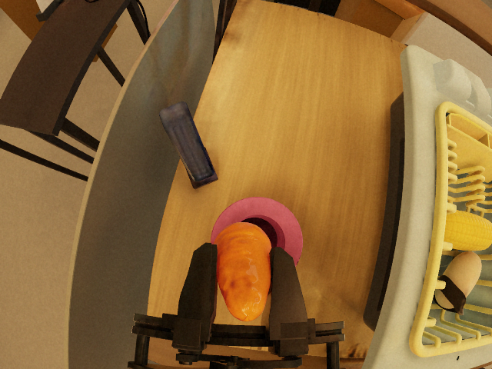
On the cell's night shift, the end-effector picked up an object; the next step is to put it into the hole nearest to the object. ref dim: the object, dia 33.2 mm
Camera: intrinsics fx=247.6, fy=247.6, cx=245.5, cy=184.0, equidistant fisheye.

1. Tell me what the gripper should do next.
Swing the object's tail end 25 deg toward the top of the picture, pivoting on its leading end. Shift the object 9.8 mm to the right. Then push it straight in.
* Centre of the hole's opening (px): [257, 242]
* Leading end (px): [241, 245]
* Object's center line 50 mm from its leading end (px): [246, 302]
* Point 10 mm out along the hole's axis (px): [258, 243]
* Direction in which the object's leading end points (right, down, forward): [-0.05, -0.25, 0.97]
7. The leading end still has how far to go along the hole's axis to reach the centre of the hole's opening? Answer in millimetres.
Unclear when looking along the axis: about 8 to 25 mm. A look from the side would help.
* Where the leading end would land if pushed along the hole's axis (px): [241, 244]
